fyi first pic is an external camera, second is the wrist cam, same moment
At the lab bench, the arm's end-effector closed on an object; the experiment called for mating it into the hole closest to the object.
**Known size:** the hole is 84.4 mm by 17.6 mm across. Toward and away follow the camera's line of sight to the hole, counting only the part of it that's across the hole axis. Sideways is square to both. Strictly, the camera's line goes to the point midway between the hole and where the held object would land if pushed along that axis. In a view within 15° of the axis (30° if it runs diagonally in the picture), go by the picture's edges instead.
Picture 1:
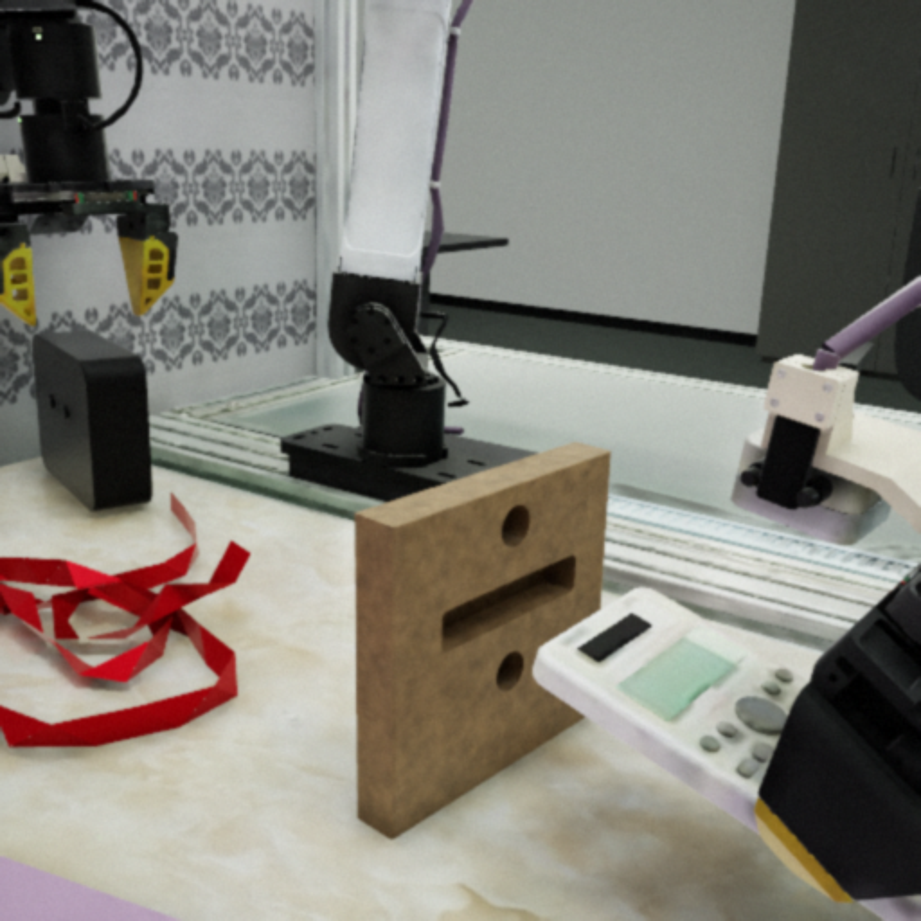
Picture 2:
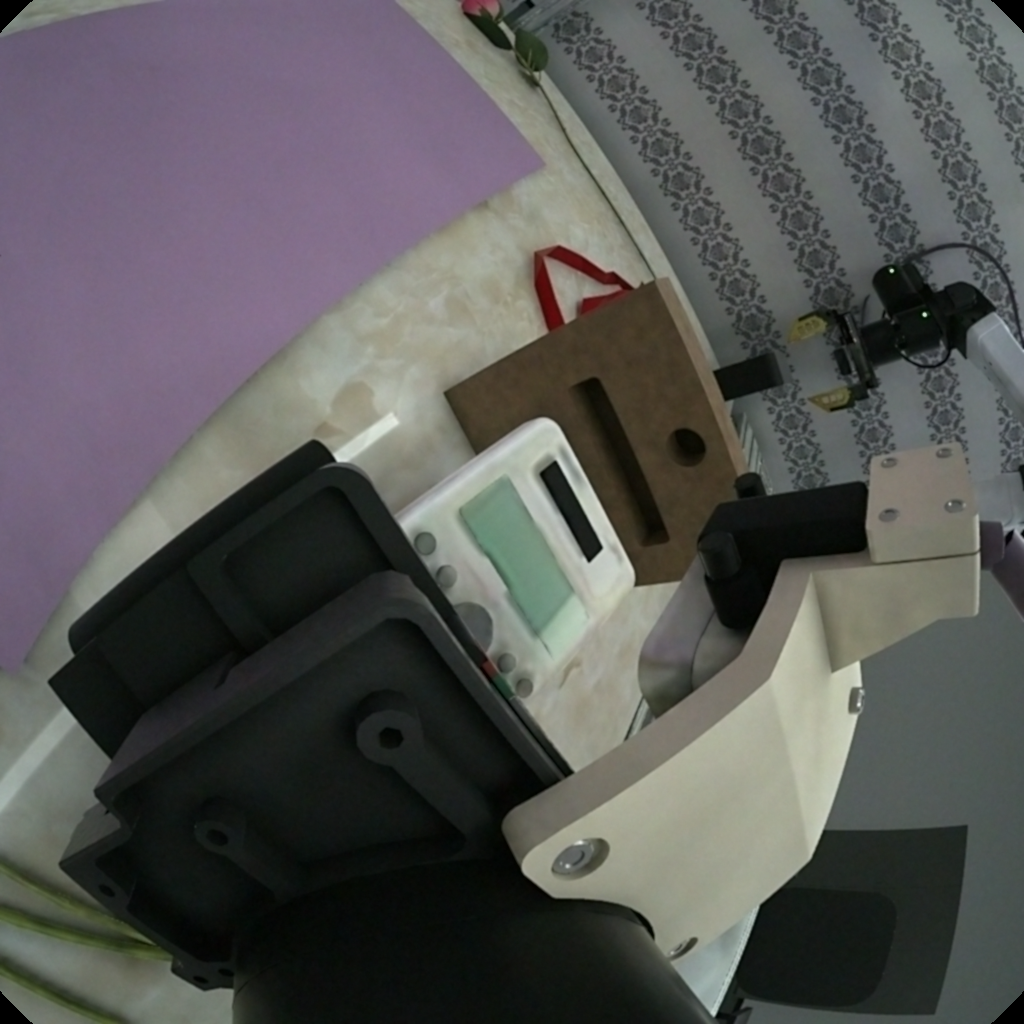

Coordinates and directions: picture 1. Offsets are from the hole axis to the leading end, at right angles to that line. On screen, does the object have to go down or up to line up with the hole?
Down
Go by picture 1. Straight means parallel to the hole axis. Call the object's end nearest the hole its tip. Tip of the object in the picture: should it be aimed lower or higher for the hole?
lower
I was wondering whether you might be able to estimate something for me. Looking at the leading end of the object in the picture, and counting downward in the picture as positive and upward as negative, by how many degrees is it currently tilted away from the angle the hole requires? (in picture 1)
-10°
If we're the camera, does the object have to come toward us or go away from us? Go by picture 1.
away from us
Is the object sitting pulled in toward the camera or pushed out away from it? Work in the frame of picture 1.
Pulled in toward the camera, 1.6 mm.
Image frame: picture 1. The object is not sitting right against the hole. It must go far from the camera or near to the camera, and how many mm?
Far from the camera, by 1.6 mm.
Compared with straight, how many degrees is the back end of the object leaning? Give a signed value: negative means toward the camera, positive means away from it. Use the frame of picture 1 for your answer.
+10°
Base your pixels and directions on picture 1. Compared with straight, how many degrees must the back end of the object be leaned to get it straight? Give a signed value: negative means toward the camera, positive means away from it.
-10°
